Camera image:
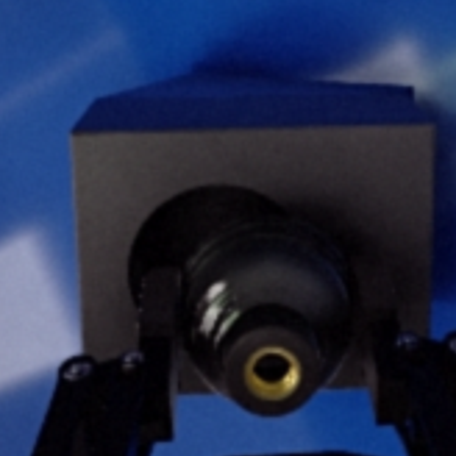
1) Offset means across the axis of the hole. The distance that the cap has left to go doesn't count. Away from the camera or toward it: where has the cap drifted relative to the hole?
Away from it
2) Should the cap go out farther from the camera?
No
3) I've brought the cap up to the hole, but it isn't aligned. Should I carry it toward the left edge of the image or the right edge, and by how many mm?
The left edge, 10.9 mm
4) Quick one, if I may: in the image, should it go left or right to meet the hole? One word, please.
left
